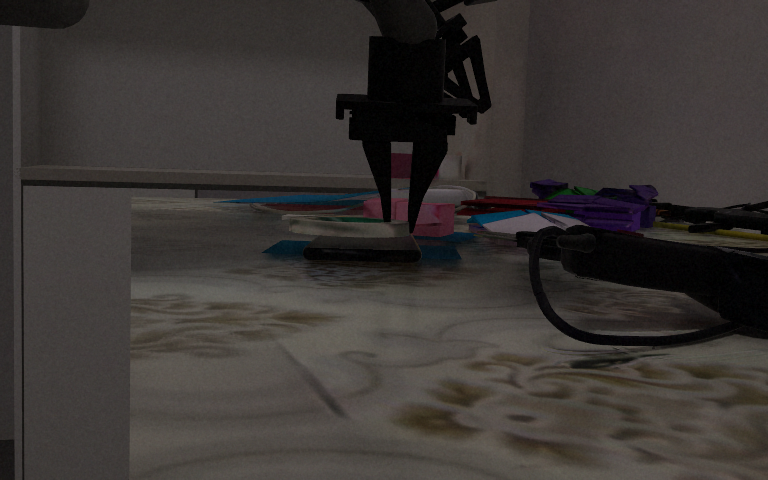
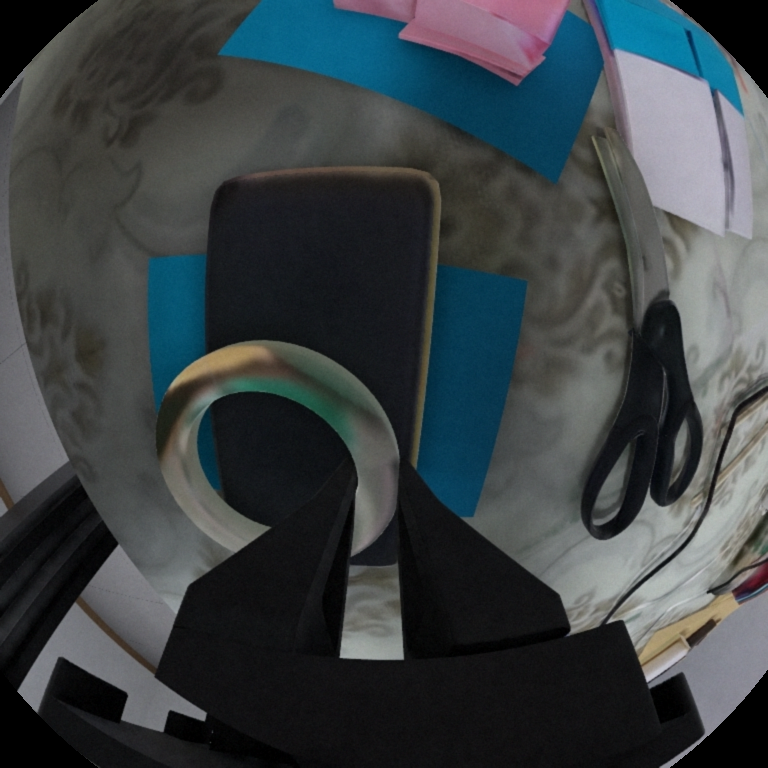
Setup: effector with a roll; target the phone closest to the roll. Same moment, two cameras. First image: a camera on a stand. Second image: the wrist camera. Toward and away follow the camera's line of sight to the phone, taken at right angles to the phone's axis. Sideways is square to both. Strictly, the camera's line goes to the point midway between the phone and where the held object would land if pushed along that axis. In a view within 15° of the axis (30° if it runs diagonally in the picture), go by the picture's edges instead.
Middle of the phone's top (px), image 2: (305, 407)
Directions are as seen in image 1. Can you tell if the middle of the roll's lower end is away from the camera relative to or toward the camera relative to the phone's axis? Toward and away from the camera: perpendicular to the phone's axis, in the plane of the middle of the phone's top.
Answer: Toward
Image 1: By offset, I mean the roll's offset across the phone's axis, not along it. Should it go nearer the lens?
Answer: No
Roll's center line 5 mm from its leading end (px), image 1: (349, 225)
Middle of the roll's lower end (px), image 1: (349, 232)
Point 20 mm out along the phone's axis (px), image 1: (365, 213)
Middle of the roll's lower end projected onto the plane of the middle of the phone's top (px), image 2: (277, 457)
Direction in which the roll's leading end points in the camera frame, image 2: [-0.01, -0.30, 0.95]
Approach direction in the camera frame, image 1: [-0.04, 1.00, 0.09]
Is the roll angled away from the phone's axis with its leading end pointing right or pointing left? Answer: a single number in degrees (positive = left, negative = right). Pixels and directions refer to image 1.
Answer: 0.3
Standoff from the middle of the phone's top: 6.2 mm
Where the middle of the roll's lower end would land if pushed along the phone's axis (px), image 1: (349, 240)
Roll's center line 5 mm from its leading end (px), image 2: (269, 472)
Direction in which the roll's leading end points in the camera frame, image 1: [-0.04, 1.00, 0.08]
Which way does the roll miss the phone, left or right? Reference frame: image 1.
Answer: left
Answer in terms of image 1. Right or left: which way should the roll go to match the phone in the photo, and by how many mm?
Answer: Right, 12.1 mm
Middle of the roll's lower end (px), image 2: (273, 465)
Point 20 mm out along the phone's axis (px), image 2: (291, 432)
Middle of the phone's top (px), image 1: (364, 238)
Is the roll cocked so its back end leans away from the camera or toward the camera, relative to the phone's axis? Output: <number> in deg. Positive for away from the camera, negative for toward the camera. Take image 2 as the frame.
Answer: -0.8
